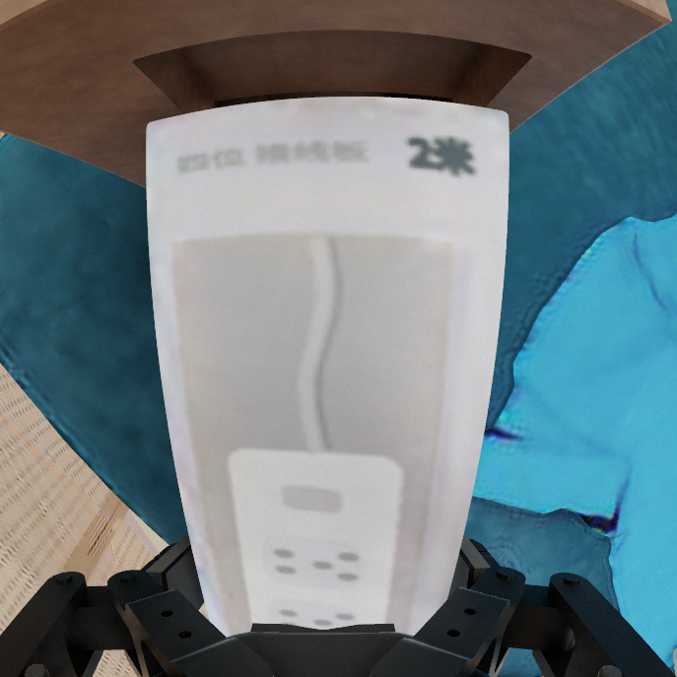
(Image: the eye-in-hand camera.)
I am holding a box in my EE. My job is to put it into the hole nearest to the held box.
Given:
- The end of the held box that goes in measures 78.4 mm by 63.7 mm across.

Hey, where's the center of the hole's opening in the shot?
[333, 95]

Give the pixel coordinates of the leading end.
[333, 135]

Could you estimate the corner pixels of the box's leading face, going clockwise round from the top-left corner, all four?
[144, 121], [509, 109], [457, 167], [233, 167]

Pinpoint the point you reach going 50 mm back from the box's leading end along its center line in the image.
[331, 303]

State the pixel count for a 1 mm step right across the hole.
3.8

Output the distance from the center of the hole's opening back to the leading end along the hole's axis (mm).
11.1 mm

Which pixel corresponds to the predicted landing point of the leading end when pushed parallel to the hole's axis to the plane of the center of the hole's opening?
[332, 102]

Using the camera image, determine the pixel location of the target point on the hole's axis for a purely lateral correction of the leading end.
[333, 129]

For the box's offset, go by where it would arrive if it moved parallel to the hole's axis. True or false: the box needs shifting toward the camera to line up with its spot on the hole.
True

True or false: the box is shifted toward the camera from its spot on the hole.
False

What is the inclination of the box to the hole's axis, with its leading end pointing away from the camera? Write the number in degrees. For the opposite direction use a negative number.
-4

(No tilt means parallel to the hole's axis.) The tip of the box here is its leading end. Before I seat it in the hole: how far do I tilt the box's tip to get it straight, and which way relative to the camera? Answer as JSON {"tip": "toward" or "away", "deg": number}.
{"tip": "away", "deg": 4}
